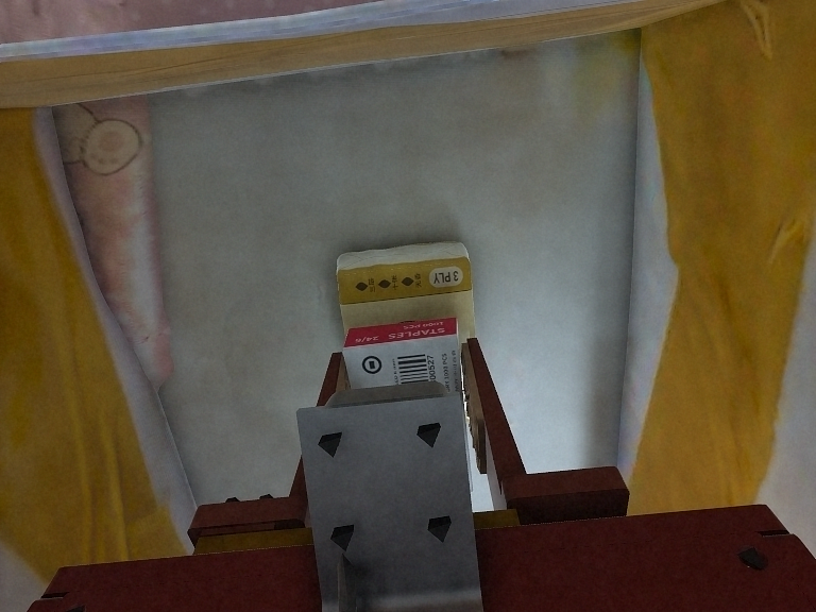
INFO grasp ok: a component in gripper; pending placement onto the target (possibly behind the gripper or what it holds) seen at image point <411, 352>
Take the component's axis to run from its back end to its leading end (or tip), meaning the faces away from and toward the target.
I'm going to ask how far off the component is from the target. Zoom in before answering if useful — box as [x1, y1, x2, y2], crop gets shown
[230, 130, 640, 540]
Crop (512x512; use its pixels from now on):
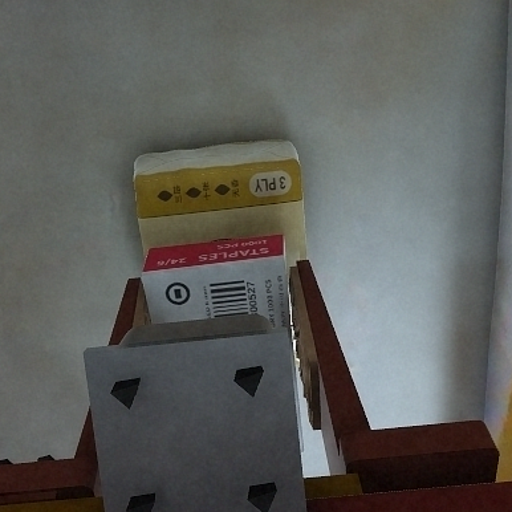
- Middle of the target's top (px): (226, 278)
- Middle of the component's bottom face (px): (228, 339)
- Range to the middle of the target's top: 20.1 cm
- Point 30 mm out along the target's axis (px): (228, 329)
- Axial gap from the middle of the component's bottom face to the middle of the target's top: 19 mm
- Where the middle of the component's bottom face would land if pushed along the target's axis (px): (227, 307)

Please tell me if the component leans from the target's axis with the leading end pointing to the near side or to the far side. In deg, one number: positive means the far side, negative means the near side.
-3

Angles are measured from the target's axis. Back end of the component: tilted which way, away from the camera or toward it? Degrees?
Away from the camera, 3°

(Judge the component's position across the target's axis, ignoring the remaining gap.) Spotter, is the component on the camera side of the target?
No

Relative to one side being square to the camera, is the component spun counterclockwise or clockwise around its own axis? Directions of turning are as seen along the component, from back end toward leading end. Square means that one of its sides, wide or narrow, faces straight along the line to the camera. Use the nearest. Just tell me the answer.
Counterclockwise

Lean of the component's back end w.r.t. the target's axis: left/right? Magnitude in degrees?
0°
